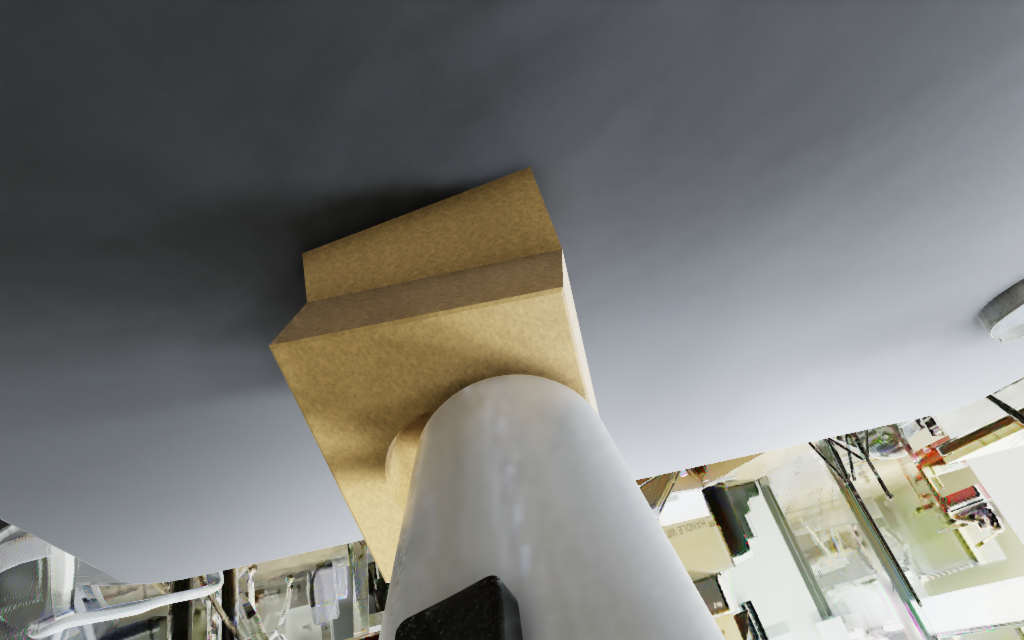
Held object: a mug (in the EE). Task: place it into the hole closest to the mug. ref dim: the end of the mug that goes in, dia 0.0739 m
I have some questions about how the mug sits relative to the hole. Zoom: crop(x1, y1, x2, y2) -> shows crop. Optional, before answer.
crop(200, 40, 800, 640)
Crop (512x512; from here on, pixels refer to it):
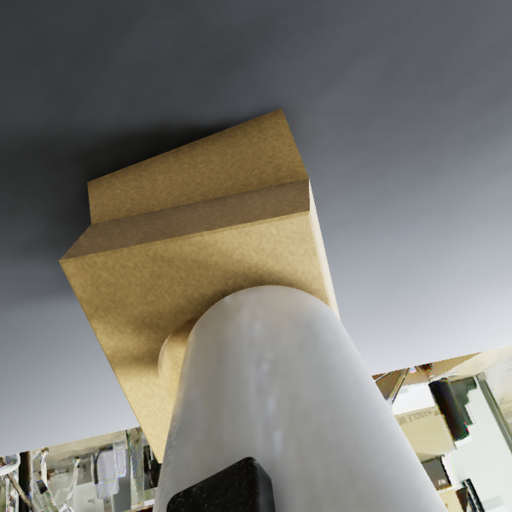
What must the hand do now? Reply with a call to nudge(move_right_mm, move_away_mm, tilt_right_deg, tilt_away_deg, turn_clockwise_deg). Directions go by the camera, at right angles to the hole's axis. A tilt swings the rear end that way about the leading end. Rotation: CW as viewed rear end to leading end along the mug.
nudge(-13.1, 21.6, -8, 7, 0)
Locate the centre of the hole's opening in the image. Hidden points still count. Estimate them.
[235, 375]
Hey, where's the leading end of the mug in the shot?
[266, 356]
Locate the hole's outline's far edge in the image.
[229, 430]
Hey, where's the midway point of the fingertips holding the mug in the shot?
[232, 501]
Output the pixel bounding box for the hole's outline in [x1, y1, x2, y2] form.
[158, 310, 314, 430]
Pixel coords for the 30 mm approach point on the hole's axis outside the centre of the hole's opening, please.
[227, 424]
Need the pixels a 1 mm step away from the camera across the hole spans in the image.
1.6
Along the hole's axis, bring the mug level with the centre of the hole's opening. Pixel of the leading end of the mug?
[268, 343]
